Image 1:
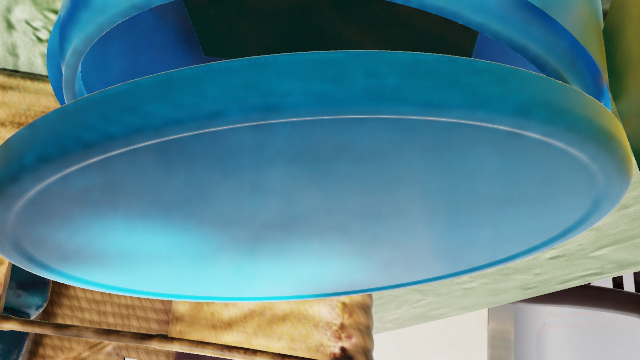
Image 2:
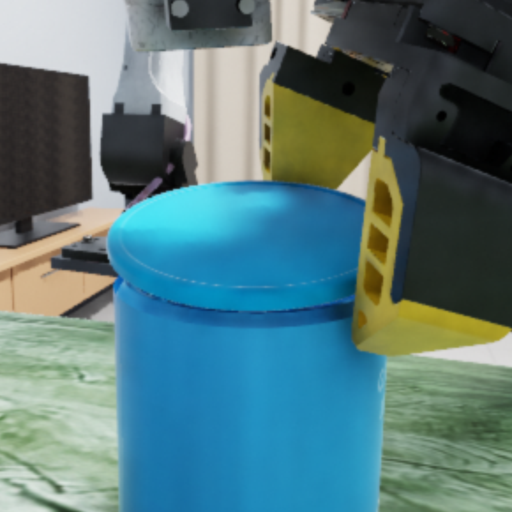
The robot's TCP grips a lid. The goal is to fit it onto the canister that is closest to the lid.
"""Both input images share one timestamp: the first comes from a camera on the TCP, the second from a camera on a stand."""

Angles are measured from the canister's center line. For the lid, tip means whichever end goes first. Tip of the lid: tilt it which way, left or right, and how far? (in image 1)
11° to the right
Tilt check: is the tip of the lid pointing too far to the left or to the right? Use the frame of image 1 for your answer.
left
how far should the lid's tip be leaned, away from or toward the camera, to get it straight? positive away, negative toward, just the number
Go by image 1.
+3°
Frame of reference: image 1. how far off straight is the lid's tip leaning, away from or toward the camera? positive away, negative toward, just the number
-3°
